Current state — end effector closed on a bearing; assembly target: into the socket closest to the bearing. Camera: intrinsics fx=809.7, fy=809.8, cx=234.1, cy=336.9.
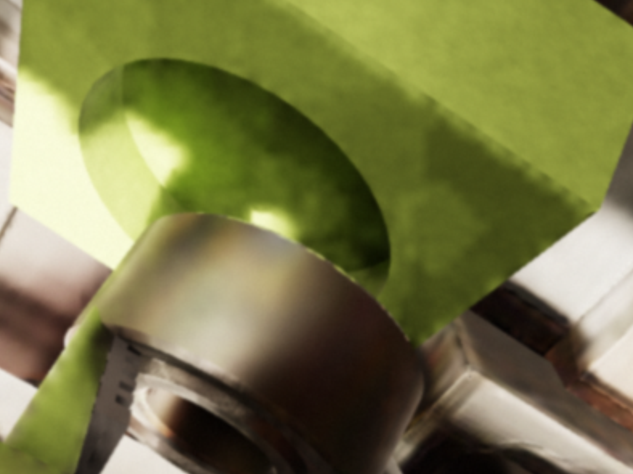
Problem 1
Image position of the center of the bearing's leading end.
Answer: [275, 322]

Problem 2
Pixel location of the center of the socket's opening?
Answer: [226, 210]

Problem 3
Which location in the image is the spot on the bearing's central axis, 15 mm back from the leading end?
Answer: [228, 399]

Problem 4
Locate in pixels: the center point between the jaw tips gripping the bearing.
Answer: [211, 431]

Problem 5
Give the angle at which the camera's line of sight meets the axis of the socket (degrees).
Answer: 55

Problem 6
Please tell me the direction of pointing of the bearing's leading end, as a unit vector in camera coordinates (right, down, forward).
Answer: [0.50, -0.77, 0.40]

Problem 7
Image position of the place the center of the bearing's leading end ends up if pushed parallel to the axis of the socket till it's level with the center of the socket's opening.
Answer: [304, 275]

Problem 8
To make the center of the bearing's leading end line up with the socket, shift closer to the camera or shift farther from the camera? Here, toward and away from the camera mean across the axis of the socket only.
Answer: Closer

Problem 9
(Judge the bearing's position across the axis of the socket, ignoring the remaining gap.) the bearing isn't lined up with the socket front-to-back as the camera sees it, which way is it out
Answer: back, away from the camera

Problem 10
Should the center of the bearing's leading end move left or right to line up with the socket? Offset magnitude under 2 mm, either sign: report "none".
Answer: Left

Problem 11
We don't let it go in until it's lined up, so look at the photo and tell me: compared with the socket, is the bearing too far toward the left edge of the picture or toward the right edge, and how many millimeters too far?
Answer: Toward the right edge, 16.2 mm

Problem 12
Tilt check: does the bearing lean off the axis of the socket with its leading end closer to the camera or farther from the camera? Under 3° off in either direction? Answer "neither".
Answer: Closer

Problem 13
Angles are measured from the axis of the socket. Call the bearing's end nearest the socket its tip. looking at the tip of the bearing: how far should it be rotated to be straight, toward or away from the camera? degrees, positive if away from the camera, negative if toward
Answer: +4°

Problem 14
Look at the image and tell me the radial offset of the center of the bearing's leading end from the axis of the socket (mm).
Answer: 16.5
